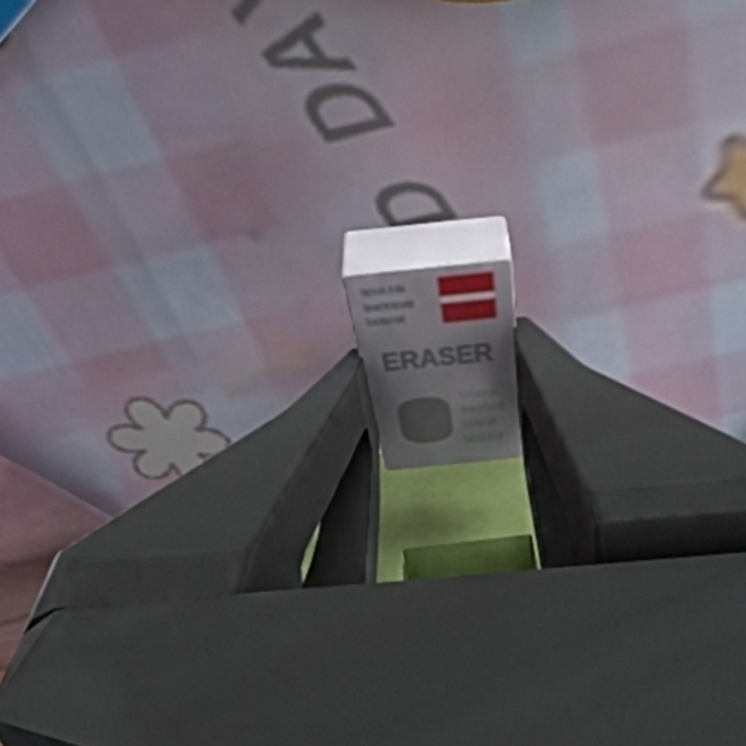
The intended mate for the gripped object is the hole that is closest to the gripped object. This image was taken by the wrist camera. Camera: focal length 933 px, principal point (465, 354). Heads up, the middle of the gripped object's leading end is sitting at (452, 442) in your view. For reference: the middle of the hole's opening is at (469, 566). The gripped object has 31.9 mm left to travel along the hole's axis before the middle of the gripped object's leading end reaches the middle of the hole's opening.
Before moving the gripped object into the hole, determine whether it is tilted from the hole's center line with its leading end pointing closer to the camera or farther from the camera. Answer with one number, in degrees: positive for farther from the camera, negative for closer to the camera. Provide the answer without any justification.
6

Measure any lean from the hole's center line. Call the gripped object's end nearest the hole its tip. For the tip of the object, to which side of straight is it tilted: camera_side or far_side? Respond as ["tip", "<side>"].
["tip", "far_side"]

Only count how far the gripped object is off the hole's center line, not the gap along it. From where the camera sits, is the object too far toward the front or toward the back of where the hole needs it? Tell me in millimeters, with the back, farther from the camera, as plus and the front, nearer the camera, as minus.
+3.4 mm

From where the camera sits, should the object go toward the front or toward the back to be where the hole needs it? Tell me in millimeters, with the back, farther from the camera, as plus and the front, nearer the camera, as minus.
-3.4 mm

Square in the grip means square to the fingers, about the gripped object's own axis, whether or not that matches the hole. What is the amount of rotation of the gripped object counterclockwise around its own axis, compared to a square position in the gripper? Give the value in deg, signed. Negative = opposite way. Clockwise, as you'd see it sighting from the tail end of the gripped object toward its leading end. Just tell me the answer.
1

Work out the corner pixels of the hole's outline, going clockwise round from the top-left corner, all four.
(402, 549), (531, 533), (540, 585), (403, 601)

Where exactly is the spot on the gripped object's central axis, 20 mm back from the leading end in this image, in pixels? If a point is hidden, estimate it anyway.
(442, 366)

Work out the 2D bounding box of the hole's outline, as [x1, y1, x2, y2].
[402, 533, 540, 601]

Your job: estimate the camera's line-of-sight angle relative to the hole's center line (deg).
38

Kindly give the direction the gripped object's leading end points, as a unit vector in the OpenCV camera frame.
[0.08, 0.71, 0.70]

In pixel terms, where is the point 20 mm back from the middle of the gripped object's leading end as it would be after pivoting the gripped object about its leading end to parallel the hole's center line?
(440, 358)

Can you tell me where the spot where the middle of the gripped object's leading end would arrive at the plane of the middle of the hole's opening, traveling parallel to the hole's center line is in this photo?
(468, 553)
